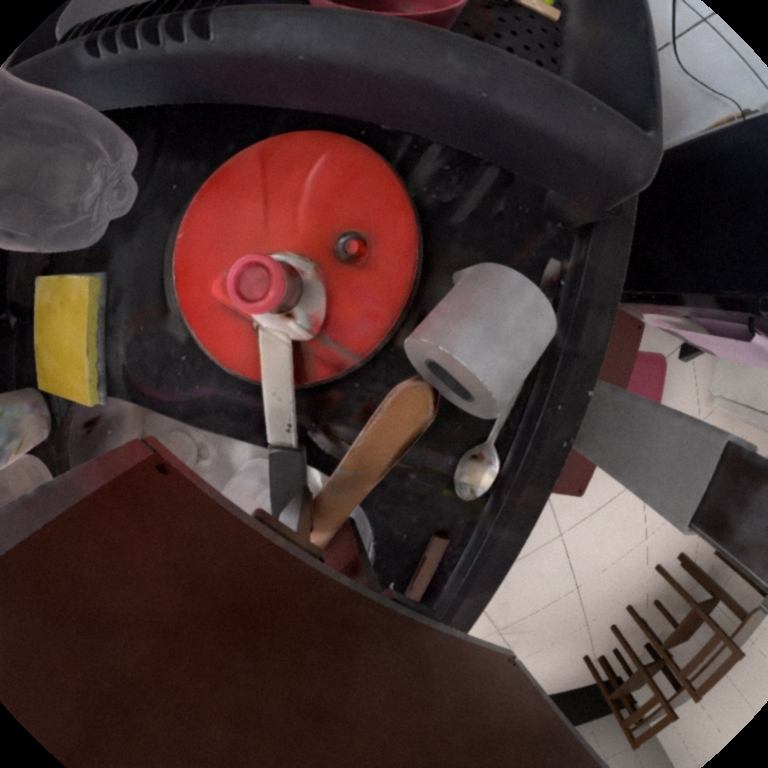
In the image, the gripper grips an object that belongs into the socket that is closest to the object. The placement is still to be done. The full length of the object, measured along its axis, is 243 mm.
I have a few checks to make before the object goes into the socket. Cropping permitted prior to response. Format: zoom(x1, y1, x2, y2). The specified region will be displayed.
zoom(280, 290, 520, 530)
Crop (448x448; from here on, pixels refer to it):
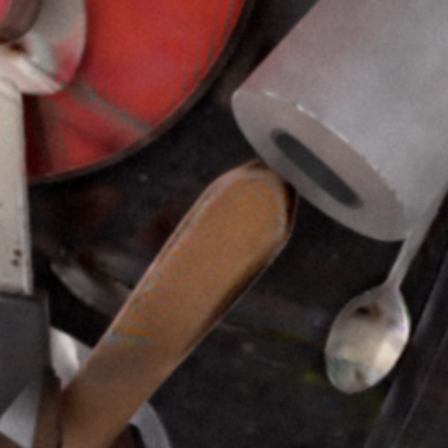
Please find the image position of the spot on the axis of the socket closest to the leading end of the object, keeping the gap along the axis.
[303, 185]
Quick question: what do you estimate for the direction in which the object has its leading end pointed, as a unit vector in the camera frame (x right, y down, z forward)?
[0.61, -0.76, 0.20]
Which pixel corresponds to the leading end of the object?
[276, 176]
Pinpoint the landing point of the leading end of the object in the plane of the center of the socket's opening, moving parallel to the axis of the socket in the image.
[288, 162]
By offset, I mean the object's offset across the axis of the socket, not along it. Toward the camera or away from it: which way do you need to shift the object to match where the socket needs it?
Toward
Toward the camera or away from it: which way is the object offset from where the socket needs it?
Away
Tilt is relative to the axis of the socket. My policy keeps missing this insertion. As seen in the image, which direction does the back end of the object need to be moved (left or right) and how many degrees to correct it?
Left, 3 degrees
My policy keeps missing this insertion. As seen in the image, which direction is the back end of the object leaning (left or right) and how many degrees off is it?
Right, 3 degrees
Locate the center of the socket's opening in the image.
[316, 169]
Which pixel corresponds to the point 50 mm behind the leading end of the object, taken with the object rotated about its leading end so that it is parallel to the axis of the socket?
[162, 309]
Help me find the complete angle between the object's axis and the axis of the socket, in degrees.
3 degrees
